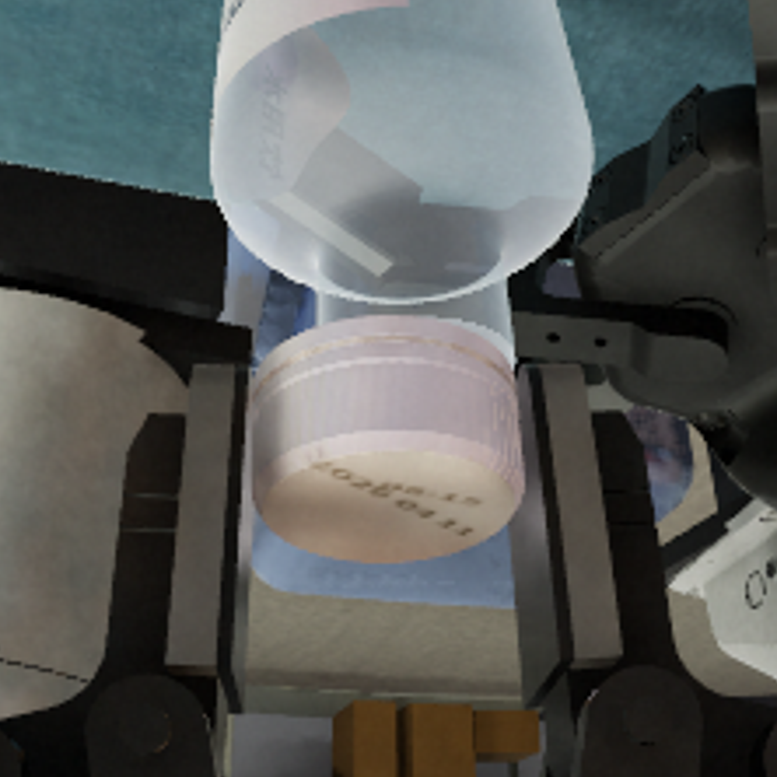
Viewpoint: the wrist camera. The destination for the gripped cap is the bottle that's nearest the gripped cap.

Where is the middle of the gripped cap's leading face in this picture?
(383, 391)
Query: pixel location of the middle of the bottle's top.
(417, 368)
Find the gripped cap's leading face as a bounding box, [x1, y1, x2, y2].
[252, 314, 514, 455]
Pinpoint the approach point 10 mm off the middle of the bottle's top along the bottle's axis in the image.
(420, 439)
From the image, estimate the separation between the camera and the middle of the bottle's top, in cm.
14.3 cm
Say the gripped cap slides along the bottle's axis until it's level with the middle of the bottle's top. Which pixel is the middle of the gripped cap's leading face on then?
(382, 369)
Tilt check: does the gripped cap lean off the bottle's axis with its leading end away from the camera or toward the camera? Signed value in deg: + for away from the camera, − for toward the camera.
4.5
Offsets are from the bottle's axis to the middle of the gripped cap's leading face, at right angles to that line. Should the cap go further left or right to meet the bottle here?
right
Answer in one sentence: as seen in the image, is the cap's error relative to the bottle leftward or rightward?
Its error is leftward.
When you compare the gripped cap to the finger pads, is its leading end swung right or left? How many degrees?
Right, 0.3°
